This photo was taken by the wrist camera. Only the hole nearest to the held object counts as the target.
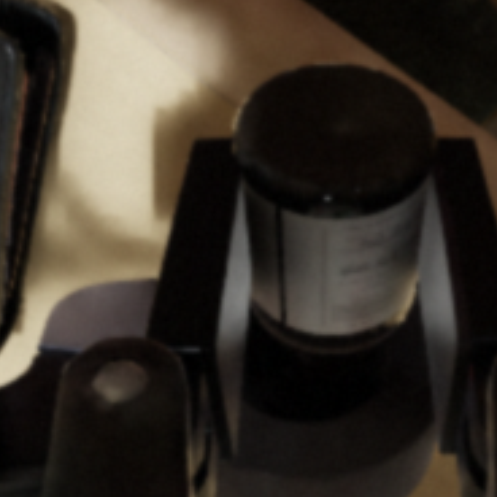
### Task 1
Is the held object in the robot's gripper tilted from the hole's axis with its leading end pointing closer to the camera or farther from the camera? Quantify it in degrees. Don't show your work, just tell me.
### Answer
4 degrees farther
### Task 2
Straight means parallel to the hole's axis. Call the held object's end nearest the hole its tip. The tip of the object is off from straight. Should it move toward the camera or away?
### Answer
toward
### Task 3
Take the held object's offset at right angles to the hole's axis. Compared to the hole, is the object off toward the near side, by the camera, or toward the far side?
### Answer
Toward the far side, 4.2 mm.
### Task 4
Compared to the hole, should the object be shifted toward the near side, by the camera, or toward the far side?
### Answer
Toward the near side, 4.2 mm.
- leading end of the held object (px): (329, 319)
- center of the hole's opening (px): (305, 352)
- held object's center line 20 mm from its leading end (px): (331, 247)
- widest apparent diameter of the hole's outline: 168 px
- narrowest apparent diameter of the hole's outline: 132 px
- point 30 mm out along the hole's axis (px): (305, 232)
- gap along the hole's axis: 0.38 cm
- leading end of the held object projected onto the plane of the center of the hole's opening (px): (328, 332)
